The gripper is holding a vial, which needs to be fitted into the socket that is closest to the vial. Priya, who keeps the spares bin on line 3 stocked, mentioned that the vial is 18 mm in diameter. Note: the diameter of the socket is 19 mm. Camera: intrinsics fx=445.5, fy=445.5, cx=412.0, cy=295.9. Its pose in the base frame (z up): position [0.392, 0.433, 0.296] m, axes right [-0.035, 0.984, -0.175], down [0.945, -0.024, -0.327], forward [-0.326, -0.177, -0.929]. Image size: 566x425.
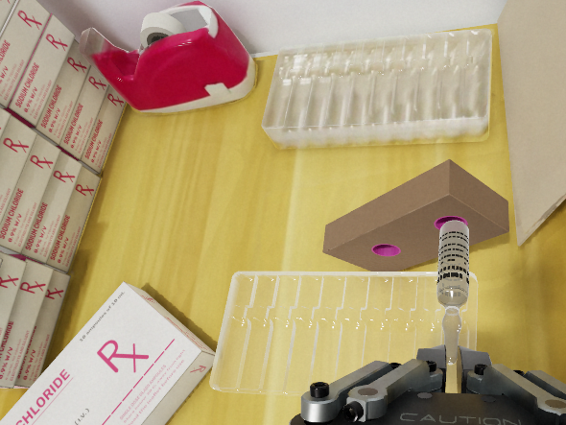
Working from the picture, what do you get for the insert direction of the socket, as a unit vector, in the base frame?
[-1.00, 0.00, 0.00]

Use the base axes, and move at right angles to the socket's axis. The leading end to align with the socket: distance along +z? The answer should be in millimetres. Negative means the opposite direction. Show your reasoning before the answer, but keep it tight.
Move right ≈ -2.3 mm, along [0.00, 1.00, -0.09]
Move farther from the camera ≈ 1.8 mm, along [0.00, -0.09, -1.00]
z: -2.3 × -0.09 + 1.8 × -1.0 = -1.6 mm
Answer: -1.6

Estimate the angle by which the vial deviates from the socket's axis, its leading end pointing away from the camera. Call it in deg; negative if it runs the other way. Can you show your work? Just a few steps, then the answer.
If it were straight, the vial would be seen about 62° from end-on
It's seen about 45° from end-on
Its tail end leans 62 - 45 = 17° closer to the camera, so its leading end points farther from the camera
Answer: 17

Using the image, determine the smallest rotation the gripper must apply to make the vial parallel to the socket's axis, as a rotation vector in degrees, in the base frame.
[0, 18, -1]

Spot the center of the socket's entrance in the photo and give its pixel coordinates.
(450, 224)

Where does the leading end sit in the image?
(454, 229)

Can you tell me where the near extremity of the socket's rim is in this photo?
(450, 216)

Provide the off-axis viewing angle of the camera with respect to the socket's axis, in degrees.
62

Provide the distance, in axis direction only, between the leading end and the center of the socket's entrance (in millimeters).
4.9

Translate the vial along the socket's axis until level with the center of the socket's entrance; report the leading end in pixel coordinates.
(454, 222)
